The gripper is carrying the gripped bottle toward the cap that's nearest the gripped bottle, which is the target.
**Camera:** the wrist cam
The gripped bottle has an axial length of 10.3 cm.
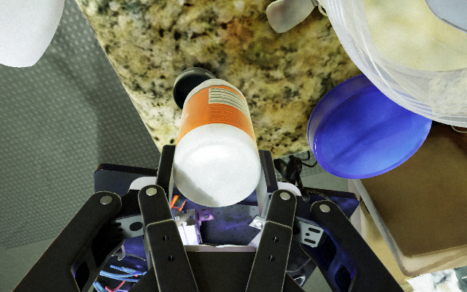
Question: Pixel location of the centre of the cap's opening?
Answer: (196, 95)

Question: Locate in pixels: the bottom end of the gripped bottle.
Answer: (215, 99)

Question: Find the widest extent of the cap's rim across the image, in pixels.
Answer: 44 px

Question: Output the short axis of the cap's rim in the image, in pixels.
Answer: 39 px

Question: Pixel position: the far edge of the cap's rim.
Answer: (196, 114)

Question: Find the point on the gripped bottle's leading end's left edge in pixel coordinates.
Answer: (193, 99)

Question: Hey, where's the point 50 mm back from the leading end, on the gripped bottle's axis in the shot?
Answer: (216, 128)

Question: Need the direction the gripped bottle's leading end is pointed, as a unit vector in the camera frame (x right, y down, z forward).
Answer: [-0.06, -0.54, 0.84]

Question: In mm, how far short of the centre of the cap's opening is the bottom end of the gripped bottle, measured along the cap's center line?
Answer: 8 mm

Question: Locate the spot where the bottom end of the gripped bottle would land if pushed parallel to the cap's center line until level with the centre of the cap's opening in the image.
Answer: (215, 94)

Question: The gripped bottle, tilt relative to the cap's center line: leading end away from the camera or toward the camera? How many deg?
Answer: Away, 5°

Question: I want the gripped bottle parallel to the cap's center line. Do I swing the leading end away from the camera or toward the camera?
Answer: Toward
